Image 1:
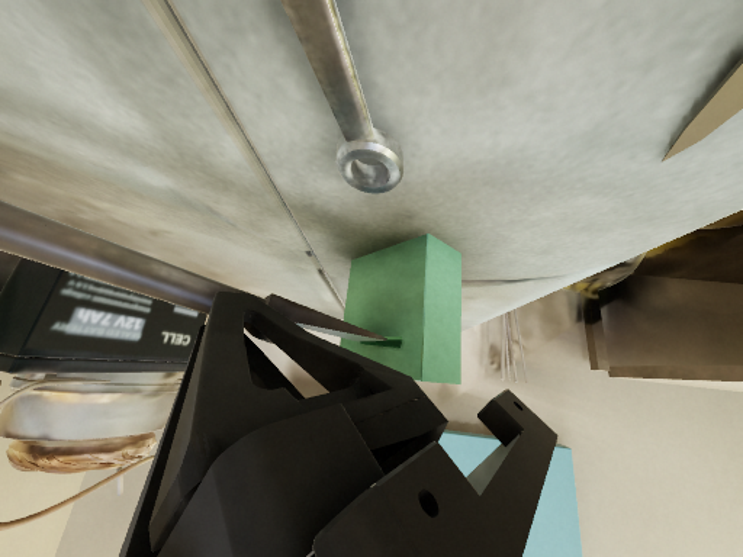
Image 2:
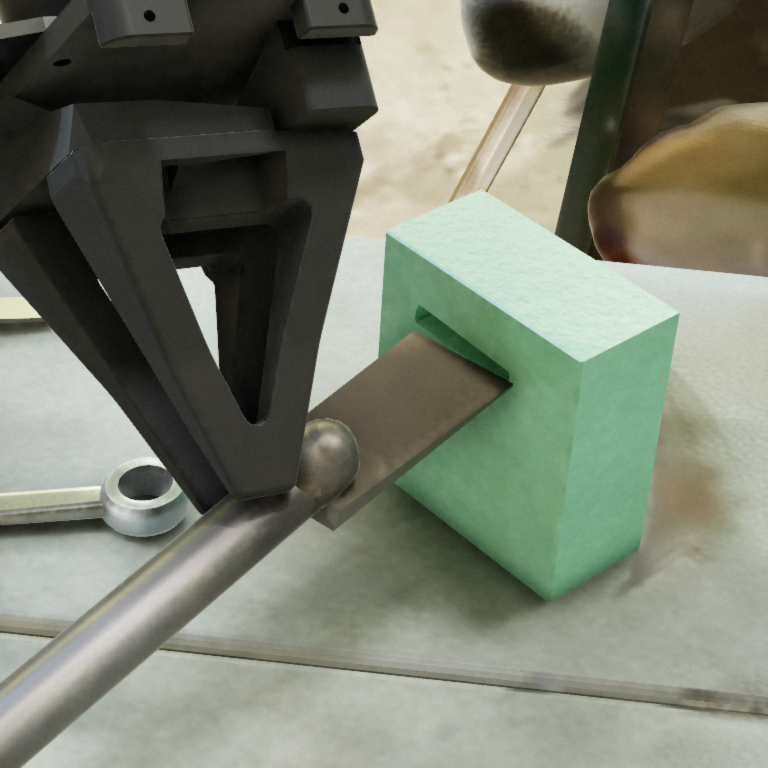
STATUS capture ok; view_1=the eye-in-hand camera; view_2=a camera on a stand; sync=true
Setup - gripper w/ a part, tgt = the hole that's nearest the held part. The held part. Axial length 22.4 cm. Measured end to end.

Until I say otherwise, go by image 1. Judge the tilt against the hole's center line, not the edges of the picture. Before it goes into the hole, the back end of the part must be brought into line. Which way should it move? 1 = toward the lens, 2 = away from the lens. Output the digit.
1
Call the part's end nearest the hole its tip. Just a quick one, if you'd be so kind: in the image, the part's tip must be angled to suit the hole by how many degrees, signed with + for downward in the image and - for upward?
-6°
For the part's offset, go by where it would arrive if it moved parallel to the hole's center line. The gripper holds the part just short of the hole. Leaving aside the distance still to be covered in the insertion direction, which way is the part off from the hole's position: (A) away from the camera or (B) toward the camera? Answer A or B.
A
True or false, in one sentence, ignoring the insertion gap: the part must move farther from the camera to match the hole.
False, it must not move farther from the camera.
